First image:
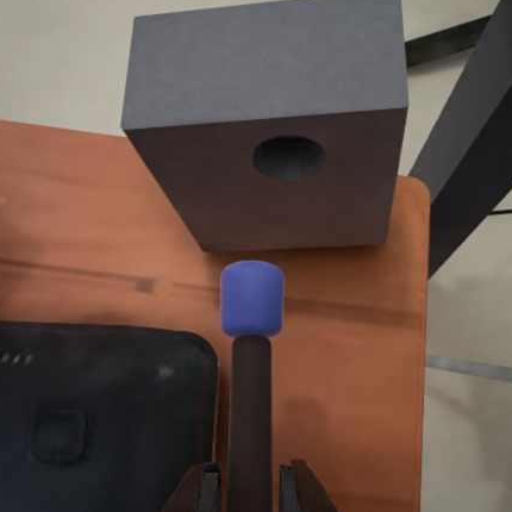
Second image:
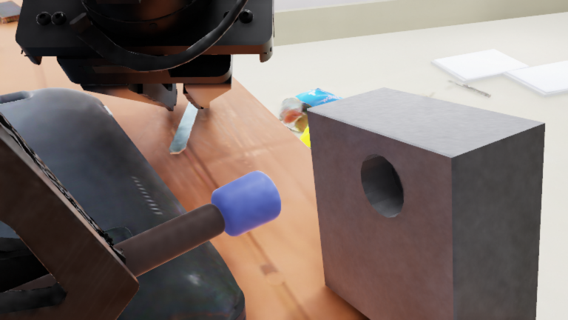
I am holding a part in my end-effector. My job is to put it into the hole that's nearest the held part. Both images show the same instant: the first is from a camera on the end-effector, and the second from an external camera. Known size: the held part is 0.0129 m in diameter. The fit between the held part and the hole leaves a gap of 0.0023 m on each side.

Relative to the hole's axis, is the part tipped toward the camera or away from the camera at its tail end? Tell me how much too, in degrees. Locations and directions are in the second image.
3.5° away
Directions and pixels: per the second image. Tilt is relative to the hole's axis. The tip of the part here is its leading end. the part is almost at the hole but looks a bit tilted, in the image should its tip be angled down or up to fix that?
its tip should be angled down.
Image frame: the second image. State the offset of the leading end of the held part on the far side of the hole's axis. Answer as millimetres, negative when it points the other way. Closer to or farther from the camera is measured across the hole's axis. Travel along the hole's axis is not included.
+3.3
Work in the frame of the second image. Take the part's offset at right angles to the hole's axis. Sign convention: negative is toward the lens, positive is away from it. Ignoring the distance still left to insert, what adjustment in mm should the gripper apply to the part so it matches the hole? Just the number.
-3.3
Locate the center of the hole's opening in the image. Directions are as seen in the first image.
(289, 159)
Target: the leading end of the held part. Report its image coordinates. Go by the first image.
(252, 266)
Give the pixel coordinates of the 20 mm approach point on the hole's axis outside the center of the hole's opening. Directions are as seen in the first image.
(288, 237)
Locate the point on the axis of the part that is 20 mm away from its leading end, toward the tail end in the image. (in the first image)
(251, 363)
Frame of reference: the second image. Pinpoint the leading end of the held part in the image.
(271, 191)
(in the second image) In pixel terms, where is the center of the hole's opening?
(381, 185)
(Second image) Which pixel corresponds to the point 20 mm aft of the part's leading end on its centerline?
(199, 225)
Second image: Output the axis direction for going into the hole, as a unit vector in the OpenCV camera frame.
[0.86, -0.27, 0.44]
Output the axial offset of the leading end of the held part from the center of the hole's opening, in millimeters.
28.9
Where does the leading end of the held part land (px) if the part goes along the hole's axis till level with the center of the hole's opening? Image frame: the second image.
(364, 159)
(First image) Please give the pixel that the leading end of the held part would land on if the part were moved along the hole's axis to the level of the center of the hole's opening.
(256, 146)
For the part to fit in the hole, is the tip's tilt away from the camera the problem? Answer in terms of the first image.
No
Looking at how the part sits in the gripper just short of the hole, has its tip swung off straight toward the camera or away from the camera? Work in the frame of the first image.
Its tip has swung 7.0° toward the camera.
